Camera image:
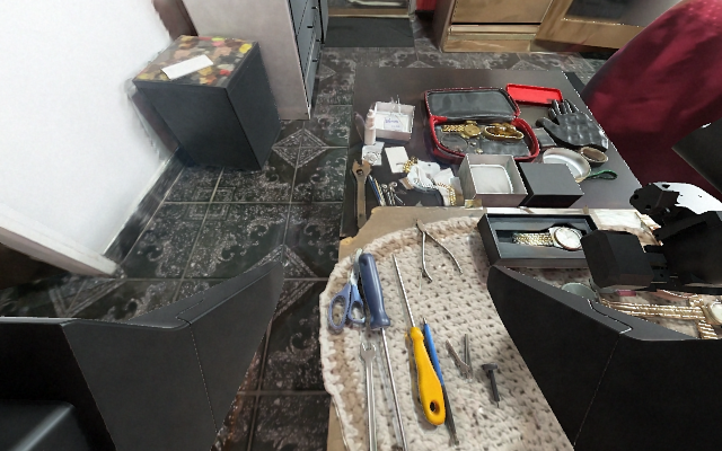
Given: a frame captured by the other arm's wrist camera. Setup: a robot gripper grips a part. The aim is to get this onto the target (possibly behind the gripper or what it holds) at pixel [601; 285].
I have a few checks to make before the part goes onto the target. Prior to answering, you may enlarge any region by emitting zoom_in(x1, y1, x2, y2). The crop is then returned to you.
zoom_in(550, 230, 670, 350)
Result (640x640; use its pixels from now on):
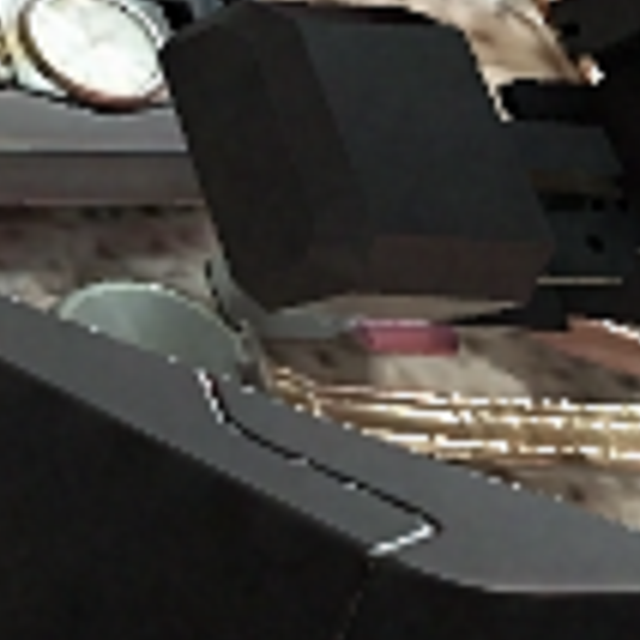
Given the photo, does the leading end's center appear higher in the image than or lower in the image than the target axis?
Lower
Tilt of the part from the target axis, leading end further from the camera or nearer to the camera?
Nearer
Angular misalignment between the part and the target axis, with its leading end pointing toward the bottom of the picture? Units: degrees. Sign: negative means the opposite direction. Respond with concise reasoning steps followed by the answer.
Leading end at [351, 297]
10 mm back along its center line: [375, 269]
If it were straight, that would be at [385, 285]
The difference has a component of 19.3 px toward the top of the picture
At about 4.89 px/mm, that's 19.3 / 4.89 = 3.9 mm
Its tail end leans asin(3.9 / 10) = 23° that way, so its leading end points toward the bottom of the picture
Answer: 23
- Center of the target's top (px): [273, 296]
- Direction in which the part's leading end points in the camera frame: [-0.05, 0.83, 0.56]
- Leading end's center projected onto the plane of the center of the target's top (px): [305, 314]
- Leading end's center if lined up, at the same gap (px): [318, 279]
